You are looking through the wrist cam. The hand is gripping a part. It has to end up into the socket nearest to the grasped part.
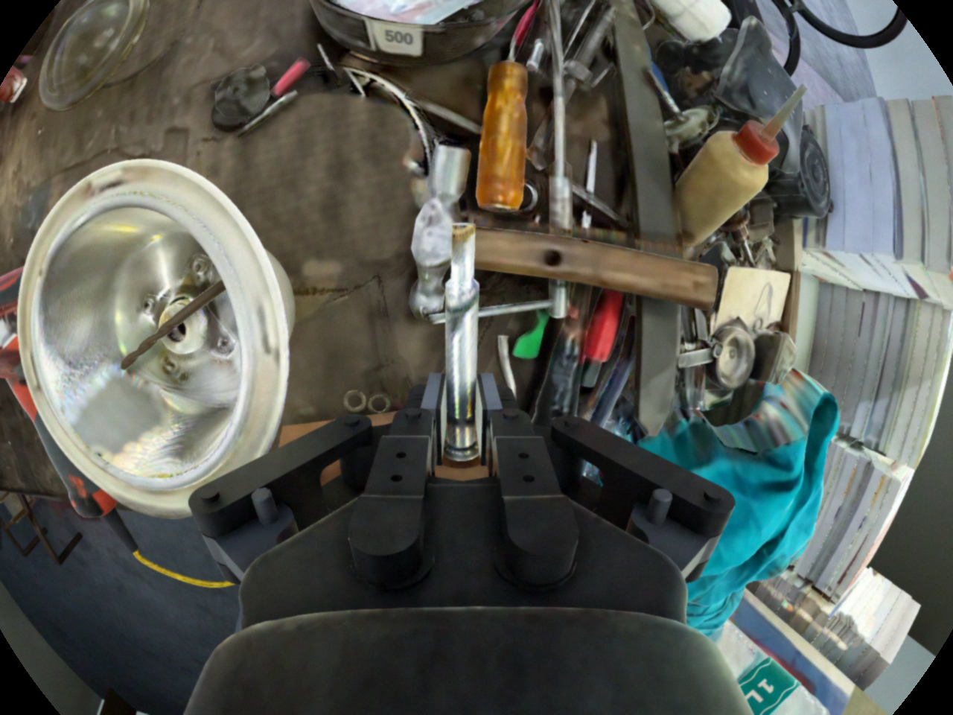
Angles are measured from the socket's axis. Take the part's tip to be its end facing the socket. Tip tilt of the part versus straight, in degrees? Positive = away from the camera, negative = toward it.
+13°

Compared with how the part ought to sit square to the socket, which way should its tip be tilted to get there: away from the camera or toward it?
Toward it

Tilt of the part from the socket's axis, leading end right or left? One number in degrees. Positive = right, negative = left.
-1

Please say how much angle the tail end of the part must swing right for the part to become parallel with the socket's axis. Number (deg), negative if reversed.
-1
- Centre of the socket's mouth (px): (461, 455)
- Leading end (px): (460, 447)
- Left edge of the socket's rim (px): (434, 455)
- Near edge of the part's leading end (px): (461, 462)
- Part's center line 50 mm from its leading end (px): (461, 347)
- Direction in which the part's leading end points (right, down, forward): [-0.03, 0.89, 0.46]
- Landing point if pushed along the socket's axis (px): (461, 454)
